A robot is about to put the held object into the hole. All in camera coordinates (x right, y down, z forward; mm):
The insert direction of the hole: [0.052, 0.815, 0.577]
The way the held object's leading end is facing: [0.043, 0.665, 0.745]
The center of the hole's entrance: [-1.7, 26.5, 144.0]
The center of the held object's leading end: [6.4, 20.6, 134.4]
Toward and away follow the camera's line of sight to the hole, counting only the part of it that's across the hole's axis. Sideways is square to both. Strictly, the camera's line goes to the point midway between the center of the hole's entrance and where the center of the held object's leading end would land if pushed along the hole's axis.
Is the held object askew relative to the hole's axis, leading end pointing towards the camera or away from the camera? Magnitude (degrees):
13° away

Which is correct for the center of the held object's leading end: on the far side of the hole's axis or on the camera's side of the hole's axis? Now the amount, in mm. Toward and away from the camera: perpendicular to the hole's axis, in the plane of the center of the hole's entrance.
4.7 mm to the camera's side

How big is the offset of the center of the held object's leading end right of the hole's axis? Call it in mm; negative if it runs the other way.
+8.5
